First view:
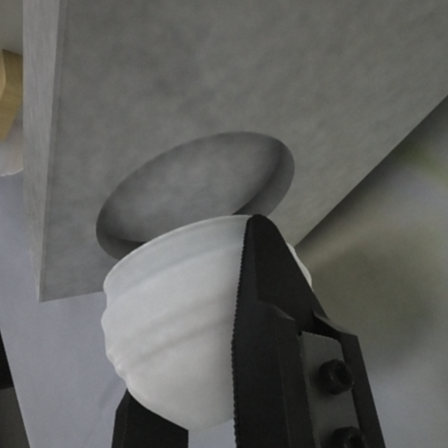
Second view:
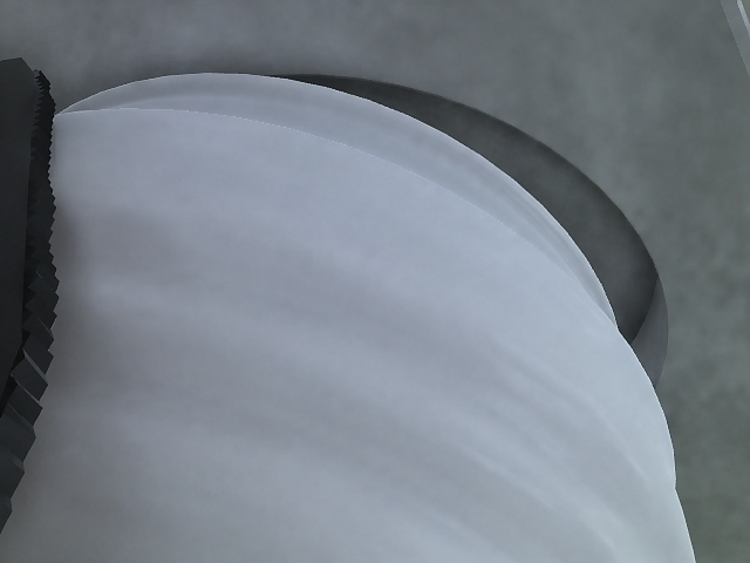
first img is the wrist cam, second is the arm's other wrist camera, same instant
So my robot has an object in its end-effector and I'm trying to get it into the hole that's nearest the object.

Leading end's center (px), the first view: (189, 261)
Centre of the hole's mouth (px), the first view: (200, 211)
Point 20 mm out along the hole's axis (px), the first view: (225, 267)
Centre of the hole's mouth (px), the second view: (346, 344)
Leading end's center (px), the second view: (293, 356)
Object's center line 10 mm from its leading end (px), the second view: (257, 452)
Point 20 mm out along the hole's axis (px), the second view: (306, 518)
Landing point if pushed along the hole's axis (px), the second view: (319, 266)
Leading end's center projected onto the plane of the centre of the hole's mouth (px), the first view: (178, 231)

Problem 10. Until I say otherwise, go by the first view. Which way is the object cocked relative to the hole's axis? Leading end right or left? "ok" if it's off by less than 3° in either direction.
ok

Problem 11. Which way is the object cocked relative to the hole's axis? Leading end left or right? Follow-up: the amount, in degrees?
1.0° right

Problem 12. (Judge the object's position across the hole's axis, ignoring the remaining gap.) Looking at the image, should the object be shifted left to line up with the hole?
No

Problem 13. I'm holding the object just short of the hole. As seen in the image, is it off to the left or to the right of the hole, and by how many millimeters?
To the left, 9.0 mm

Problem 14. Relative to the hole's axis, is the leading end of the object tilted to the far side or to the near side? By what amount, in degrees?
3.8° to the near side

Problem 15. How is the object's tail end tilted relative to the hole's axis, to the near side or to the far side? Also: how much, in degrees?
3.8° to the far side

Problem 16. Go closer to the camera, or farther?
Closer.

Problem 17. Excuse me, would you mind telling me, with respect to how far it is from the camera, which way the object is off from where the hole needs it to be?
Too far from the camera

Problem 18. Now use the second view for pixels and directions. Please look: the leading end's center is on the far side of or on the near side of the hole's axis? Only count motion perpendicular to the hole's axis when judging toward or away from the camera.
Near side
